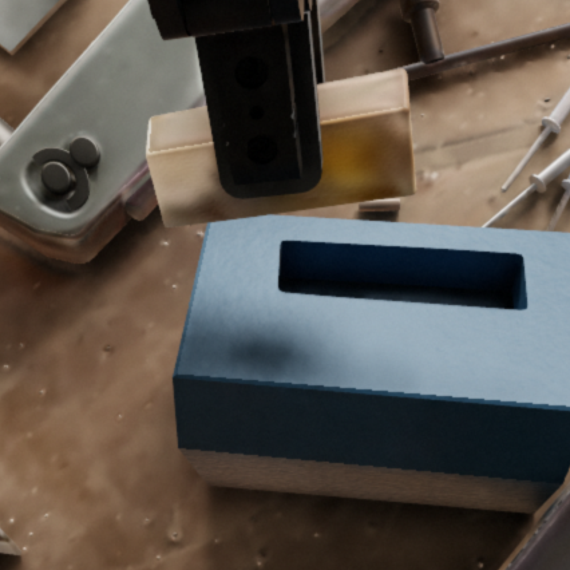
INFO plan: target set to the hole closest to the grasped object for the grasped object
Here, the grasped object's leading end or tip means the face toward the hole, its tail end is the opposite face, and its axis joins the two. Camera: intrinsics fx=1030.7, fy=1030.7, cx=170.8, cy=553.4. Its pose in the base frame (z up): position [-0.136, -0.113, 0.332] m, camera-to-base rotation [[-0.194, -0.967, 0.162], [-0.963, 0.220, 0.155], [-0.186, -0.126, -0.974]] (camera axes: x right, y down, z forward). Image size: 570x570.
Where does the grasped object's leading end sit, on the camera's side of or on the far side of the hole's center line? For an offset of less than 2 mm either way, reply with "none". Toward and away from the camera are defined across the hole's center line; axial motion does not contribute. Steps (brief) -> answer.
Leading end at (285, 194), hole at (399, 273)
Gap along the axis ≈ 27.8 mm
Pushed straight in, it lands at (282, 286)
Its miss has a component of 20.8 px towards the camera
Scale that way ≈ 2.68 px/mm
Offset = 20.8 / 2.68 = 7.8 mm
So: camera's side
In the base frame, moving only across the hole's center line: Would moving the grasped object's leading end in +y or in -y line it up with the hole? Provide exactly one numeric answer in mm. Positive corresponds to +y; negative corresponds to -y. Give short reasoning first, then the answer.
Move right ≈ 29.2 mm, along [-0.31, -0.95, -0.06]
Move away from the camera ≈ 7.8 mm, along [0.85, -0.25, -0.46]
y: 29.2 × -0.95 + 7.8 × -0.25 = -29.7 mm
So: -29.7
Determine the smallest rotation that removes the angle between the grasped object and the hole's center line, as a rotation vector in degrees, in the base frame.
[8, -8, -5]
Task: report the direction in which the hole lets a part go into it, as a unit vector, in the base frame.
[-0.42, 0.20, -0.89]
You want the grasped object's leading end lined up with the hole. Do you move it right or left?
right
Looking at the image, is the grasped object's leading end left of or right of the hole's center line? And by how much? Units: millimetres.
left, 29.2 mm
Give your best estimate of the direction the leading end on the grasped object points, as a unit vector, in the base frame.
[-0.54, 0.03, -0.84]
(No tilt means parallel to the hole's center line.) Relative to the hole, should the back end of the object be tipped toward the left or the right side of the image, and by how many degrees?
Toward the right side, 11 degrees
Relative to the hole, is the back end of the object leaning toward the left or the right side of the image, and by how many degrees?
Toward the left side, 11 degrees
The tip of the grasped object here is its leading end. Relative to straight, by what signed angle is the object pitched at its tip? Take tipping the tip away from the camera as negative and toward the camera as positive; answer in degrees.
+5°
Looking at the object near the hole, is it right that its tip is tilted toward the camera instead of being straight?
Yes
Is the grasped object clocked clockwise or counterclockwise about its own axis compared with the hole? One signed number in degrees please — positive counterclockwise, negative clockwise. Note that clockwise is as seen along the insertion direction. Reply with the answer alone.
2
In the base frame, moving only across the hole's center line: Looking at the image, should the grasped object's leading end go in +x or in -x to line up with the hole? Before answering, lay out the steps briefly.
Move right ≈ 29.2 mm, along [-0.31, -0.95, -0.06]
Move away from the camera ≈ 7.8 mm, along [0.85, -0.25, -0.46]
x: 29.2 × -0.31 + 7.8 × 0.85 = -2.4 mm
So: -x
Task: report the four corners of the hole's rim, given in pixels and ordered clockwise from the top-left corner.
(282, 238), (525, 253), (527, 310), (273, 292)
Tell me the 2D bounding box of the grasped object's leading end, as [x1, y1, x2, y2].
[159, 155, 416, 231]
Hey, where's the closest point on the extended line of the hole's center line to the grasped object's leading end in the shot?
(414, 179)
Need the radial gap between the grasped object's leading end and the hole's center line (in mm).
30.2 mm
